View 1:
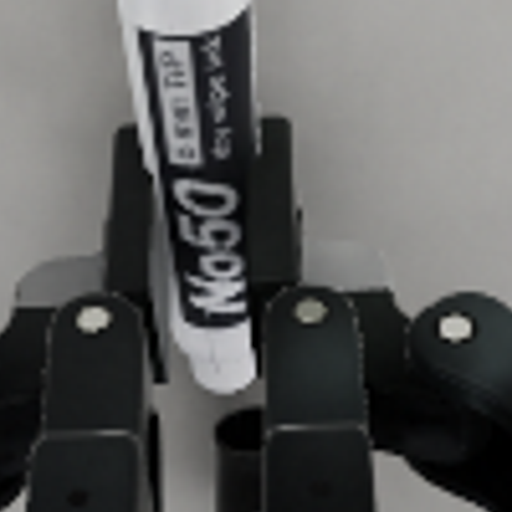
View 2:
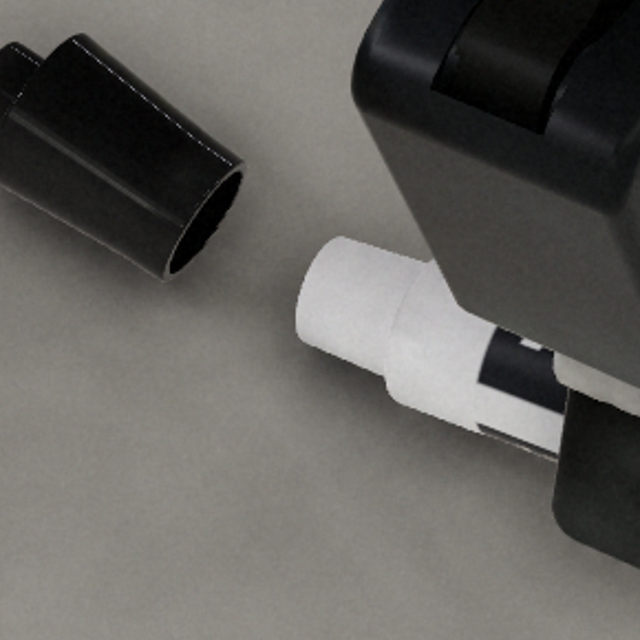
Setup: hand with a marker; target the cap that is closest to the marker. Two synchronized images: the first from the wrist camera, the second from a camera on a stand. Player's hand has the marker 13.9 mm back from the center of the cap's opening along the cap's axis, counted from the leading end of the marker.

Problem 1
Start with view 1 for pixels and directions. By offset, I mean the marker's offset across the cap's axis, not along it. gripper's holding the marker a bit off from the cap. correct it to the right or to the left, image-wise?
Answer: to the right
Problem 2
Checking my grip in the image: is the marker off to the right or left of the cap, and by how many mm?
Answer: Left, 4.2 mm
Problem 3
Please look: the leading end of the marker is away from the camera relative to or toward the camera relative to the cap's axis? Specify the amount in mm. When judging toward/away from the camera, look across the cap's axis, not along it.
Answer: Away, 2.9 mm
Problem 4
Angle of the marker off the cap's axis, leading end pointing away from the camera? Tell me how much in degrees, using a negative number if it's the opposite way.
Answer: 19
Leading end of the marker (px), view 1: (225, 365)
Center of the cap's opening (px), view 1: (254, 429)
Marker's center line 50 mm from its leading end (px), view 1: (204, 185)
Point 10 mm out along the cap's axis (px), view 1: (250, 389)
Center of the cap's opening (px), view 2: (205, 222)
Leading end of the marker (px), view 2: (324, 289)
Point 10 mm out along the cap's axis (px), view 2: (281, 274)
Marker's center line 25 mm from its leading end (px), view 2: (529, 366)
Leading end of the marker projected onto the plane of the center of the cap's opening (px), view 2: (219, 217)
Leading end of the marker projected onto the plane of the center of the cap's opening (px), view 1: (231, 422)
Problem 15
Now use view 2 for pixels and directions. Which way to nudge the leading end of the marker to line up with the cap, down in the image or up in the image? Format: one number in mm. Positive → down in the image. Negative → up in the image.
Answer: 1.3
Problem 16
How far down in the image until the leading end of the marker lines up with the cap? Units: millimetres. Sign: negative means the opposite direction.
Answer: 1.3
